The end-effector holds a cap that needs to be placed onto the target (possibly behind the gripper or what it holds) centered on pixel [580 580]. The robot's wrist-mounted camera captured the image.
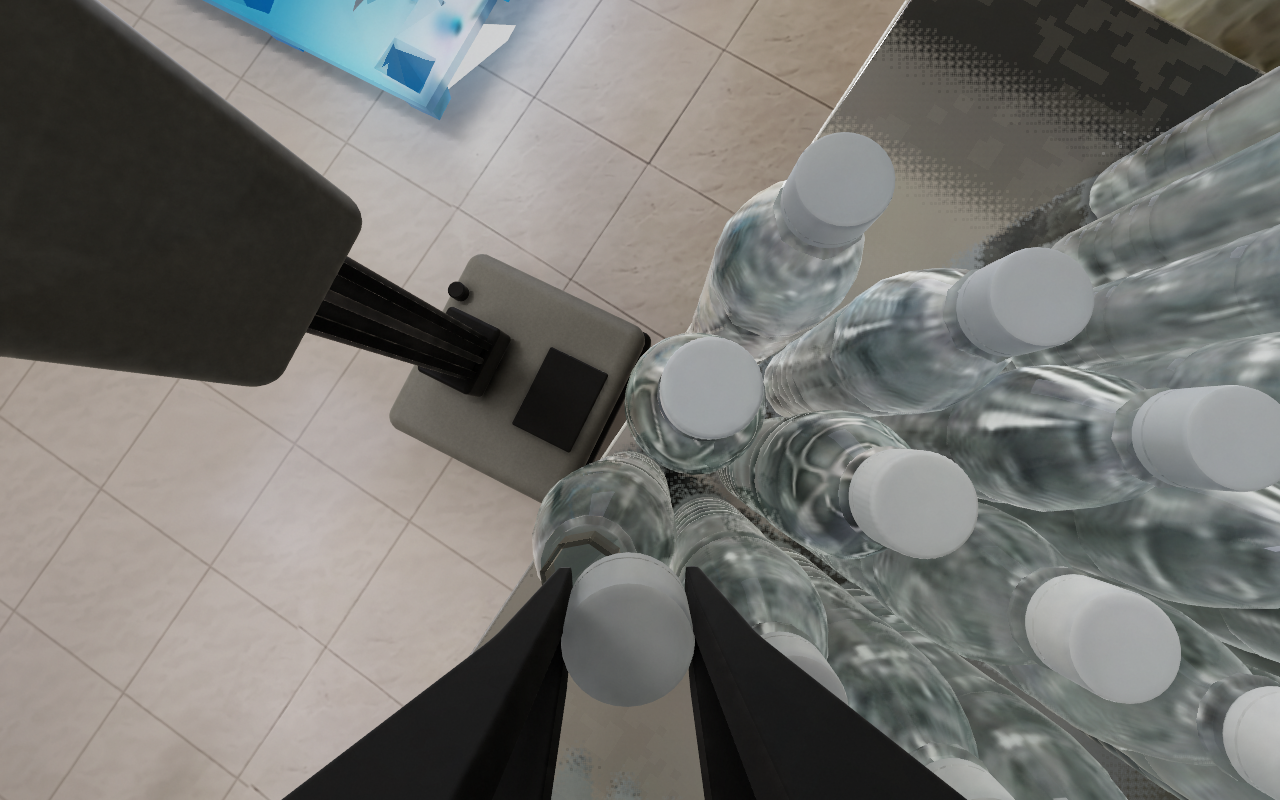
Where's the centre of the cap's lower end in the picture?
(628, 608)
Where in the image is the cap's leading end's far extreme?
(608, 662)
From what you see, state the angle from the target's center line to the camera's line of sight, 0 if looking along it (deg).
19.2 deg
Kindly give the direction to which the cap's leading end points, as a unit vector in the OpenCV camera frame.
[-0.03, -0.10, 0.99]
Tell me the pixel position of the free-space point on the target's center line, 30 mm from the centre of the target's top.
(556, 626)
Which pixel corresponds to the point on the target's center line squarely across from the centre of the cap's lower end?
(570, 601)
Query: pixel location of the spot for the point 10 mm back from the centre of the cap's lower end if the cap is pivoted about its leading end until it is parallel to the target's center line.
(625, 626)
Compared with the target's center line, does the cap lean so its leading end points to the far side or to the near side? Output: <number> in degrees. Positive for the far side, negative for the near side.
-8.8
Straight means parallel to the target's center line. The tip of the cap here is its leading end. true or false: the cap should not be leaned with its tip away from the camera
false
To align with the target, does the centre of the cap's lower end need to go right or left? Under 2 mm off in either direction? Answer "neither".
left
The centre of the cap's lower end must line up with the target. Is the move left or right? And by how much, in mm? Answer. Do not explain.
left, 13.6 mm
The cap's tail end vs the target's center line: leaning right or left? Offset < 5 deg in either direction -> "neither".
right
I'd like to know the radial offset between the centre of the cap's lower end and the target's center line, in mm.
13.9 mm
